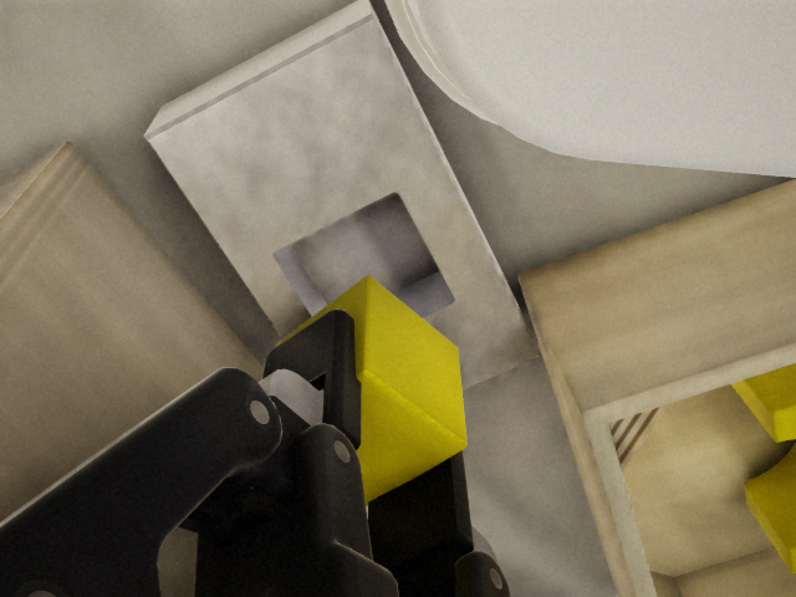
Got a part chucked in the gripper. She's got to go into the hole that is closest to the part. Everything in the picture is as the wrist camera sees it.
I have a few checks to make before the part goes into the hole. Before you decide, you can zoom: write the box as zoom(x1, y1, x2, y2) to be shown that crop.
zoom(120, 70, 610, 560)
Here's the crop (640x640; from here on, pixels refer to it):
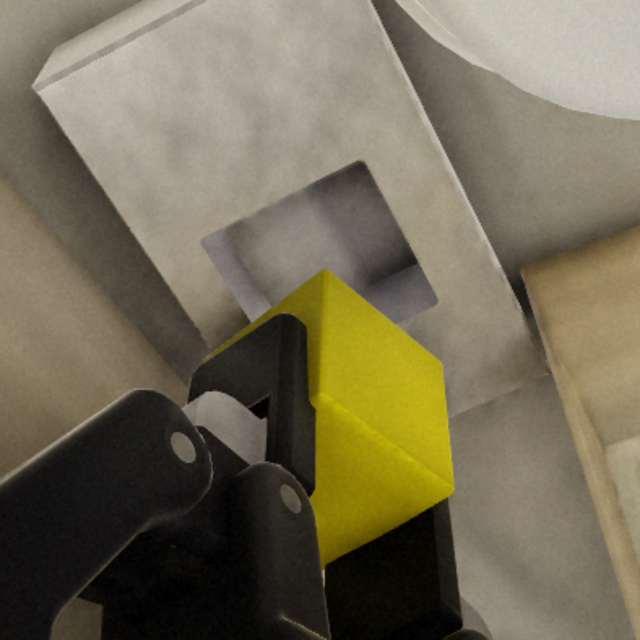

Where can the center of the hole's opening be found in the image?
(322, 272)

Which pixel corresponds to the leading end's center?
(323, 359)

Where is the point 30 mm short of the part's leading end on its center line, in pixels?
(320, 492)

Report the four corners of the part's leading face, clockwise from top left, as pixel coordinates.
(201, 357), (324, 263), (444, 361), (322, 442)

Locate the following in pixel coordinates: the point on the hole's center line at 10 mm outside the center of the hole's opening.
(325, 299)

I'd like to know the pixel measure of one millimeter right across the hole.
5.7

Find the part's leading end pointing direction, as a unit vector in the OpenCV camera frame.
[-0.01, -0.64, 0.77]

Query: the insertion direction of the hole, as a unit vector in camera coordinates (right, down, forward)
[-0.08, -0.48, 0.88]

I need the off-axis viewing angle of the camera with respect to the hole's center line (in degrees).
27 degrees

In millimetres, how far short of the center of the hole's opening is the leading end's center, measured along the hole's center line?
7.4 mm

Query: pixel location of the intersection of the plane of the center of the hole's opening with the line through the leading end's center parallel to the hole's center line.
(321, 338)

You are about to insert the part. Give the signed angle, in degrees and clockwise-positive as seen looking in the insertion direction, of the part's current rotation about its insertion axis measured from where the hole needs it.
-17°

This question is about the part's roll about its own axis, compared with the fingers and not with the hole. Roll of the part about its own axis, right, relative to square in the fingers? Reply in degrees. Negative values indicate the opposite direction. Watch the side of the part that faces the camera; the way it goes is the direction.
-5

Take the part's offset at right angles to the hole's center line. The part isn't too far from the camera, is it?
Yes, it is.

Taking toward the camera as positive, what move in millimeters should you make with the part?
13.4 mm

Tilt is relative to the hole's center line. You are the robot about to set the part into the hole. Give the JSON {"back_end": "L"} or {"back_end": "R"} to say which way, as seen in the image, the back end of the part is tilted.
{"back_end": "L"}

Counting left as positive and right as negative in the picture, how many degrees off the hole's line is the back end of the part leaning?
5°

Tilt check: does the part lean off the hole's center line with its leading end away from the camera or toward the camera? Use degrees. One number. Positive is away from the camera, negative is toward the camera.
-11

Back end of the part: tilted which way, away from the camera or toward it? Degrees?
Away from the camera, 11°
